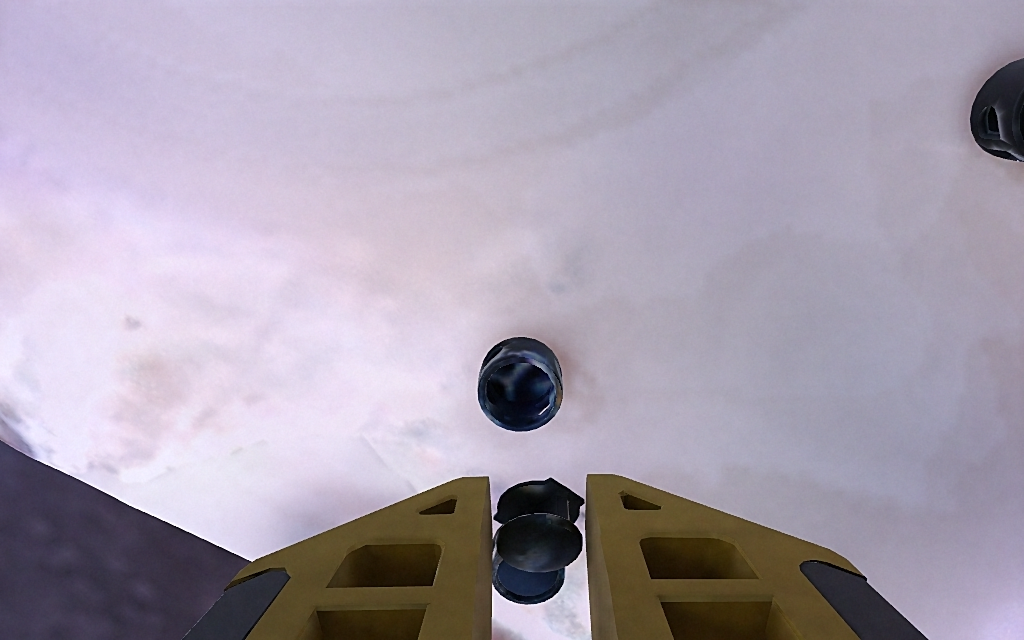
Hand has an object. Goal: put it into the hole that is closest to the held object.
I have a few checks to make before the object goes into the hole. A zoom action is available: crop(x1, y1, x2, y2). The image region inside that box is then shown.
crop(360, 260, 680, 580)
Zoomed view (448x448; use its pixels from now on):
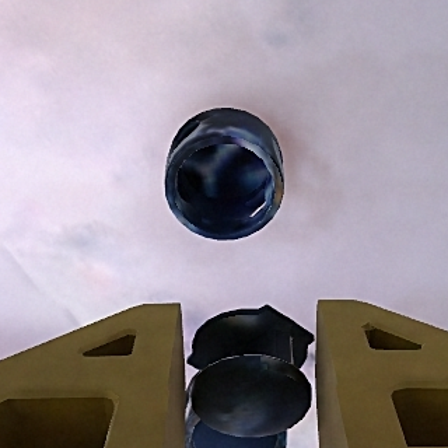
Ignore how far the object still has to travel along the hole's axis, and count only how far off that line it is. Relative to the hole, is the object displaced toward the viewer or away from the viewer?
Away from the viewer
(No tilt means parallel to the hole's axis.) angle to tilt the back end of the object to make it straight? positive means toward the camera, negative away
+15°
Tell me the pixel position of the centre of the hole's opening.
[224, 190]
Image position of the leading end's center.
[249, 344]
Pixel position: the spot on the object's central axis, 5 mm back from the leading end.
[250, 382]
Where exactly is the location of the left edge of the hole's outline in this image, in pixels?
[174, 189]
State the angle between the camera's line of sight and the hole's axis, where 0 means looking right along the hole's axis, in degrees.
28
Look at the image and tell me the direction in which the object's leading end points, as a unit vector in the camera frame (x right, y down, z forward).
[0.01, -0.59, 0.81]
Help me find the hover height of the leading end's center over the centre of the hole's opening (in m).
0.022
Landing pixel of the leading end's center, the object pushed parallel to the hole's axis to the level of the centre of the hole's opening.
[248, 243]
